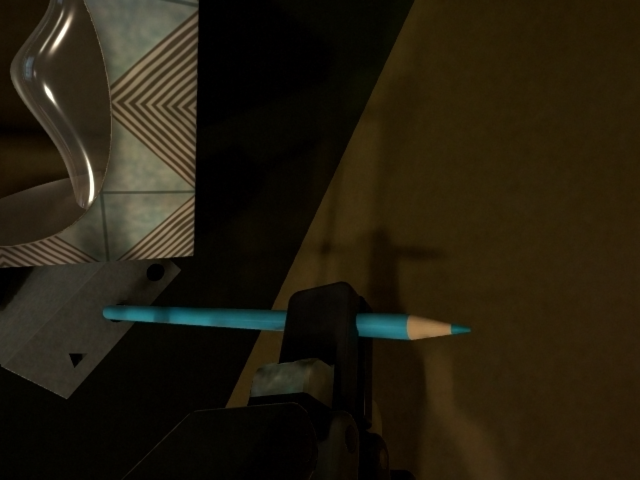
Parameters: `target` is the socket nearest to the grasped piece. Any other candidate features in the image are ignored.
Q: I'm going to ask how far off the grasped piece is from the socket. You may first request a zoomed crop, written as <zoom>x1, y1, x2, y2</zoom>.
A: <zoom>60, 250, 160, 350</zoom>
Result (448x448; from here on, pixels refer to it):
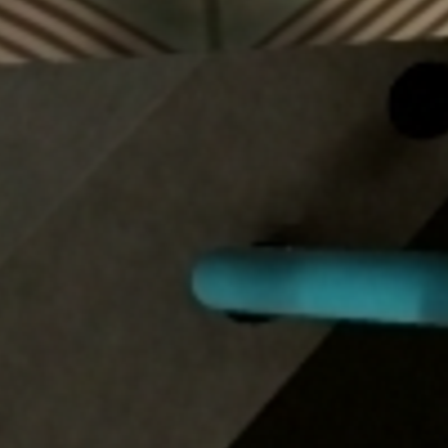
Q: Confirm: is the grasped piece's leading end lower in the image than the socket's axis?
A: no
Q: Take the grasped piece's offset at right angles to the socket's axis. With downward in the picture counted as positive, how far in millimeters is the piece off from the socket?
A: -2.6 mm
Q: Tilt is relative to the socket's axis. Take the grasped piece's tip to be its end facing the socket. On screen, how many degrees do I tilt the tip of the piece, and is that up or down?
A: 11°, up
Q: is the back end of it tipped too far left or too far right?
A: right
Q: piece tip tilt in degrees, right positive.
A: -12
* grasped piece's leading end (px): (218, 277)
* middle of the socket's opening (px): (261, 283)
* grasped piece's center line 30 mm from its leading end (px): (373, 285)
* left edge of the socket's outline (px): (215, 294)
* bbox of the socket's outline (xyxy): [215, 241, 306, 324]
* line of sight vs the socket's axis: 26°
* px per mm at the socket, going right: 9.6
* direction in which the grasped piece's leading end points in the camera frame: [-0.82, 0.08, 0.57]
